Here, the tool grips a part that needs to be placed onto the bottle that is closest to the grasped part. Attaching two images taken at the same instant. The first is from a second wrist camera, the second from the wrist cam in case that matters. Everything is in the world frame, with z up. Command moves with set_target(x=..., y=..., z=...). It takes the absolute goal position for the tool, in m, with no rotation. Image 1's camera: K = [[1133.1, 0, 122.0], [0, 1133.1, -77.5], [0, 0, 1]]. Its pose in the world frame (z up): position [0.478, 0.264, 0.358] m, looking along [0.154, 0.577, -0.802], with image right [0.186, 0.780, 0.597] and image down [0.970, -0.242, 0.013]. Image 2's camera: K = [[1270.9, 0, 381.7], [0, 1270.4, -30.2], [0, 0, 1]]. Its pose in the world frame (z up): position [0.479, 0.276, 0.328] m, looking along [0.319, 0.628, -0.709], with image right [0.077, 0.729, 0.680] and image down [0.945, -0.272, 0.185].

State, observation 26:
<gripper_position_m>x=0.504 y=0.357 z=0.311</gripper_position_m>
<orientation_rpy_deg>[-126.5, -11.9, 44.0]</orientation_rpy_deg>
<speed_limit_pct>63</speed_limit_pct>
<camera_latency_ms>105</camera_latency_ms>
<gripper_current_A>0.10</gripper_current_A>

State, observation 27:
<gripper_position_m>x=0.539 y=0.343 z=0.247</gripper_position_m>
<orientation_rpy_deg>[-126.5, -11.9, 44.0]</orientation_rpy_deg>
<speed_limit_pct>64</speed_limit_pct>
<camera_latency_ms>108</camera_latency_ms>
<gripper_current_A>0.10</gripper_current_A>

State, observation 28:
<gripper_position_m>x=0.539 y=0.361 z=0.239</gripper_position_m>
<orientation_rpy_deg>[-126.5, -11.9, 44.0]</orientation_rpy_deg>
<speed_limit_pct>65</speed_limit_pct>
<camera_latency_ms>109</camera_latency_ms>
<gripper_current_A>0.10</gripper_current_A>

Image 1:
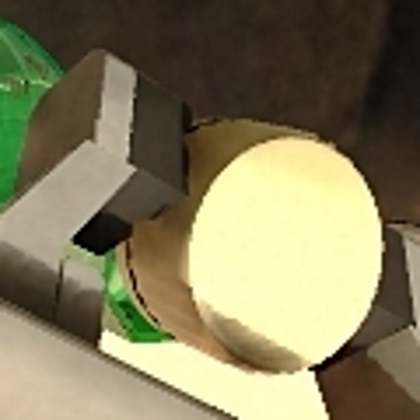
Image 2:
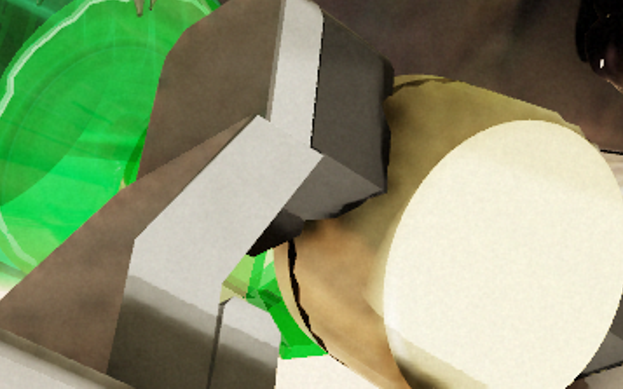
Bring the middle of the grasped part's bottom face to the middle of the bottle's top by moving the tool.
set_target(x=0.543, y=0.357, z=0.233)
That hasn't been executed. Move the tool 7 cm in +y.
set_target(x=0.539, y=0.431, z=0.239)
